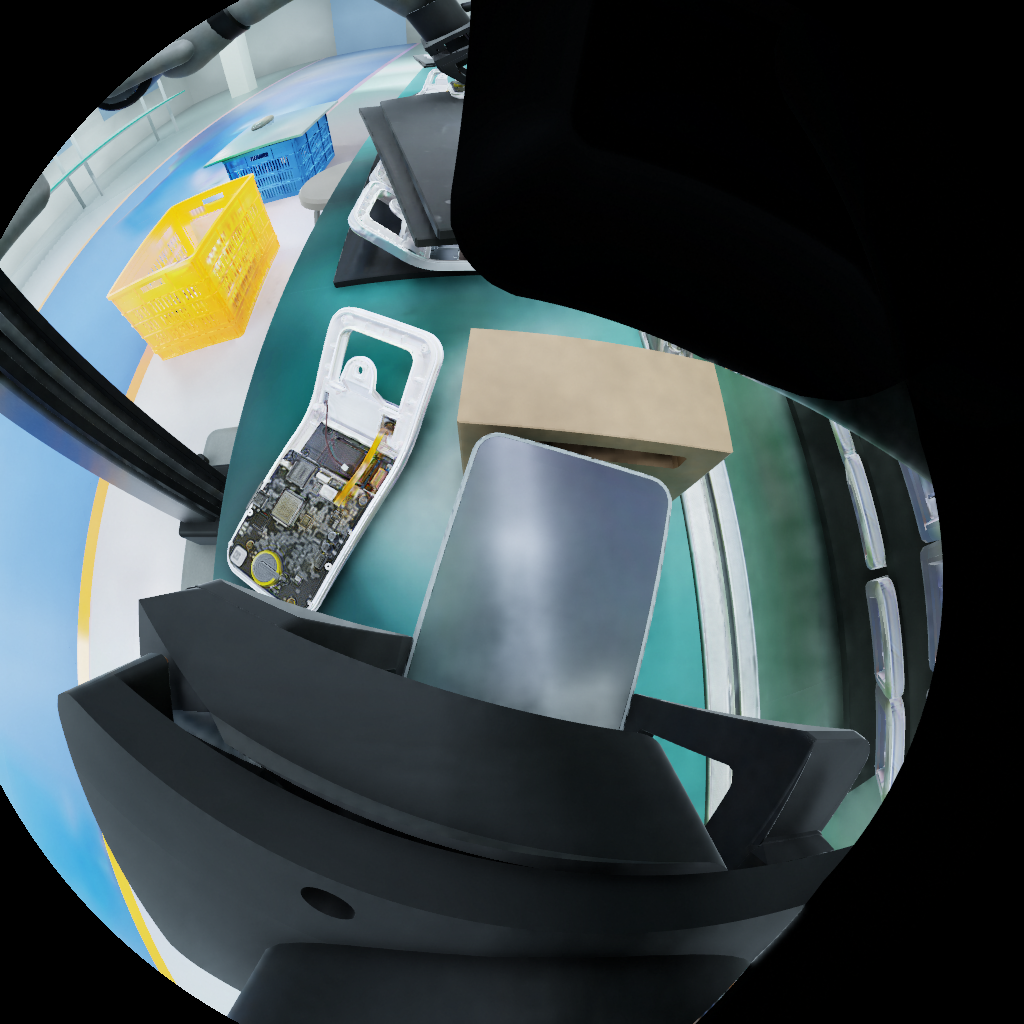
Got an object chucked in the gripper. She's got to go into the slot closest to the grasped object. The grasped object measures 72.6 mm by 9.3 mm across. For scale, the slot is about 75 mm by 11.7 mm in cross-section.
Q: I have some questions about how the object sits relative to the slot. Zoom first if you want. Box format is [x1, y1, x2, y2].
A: [300, 250, 790, 740]
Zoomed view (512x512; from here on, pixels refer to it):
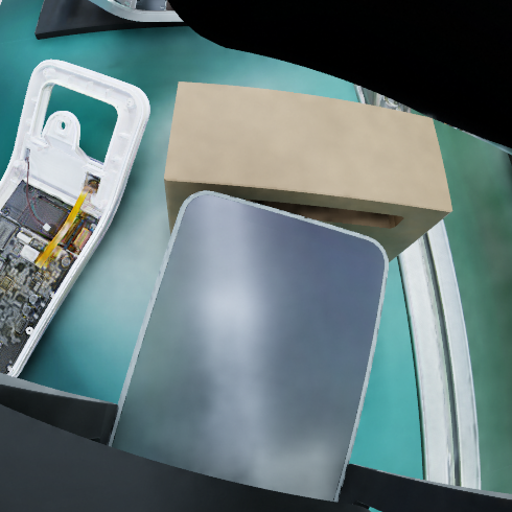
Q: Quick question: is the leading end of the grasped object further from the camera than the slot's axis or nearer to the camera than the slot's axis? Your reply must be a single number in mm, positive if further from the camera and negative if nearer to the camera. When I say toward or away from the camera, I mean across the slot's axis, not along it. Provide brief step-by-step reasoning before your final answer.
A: Leading end at [290, 217], slot at [310, 212]
Gap along the axis ≈ 8.3 mm
Pushed straight in, it lands at [290, 196]
Its miss has a component of 16.4 px nearer to the camera
Scale that way ≈ 1.28 px/mm
Offset = 16.4 / 1.28 = 12.8 mm
=> -12.8
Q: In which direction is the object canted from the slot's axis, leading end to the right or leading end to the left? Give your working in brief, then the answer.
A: Leading end at [290, 217]
50 mm back along its center line: [255, 361]
If it were straight, that would be at [289, 366]
The difference has a component of 34.2 px to the left
At about 3.24 px/mm, that's 34.2 / 3.24 = 10.6 mm
Its tail end leans asin(10.6 / 50) = 12° that way, so its leading end points to the right
=> Right
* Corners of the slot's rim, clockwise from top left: [211, 196], [405, 216], [393, 228], [210, 210]
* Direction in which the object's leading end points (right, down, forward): [0.26, -0.92, 0.28]
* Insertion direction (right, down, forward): [0.06, -0.95, 0.31]
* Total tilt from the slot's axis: 12°
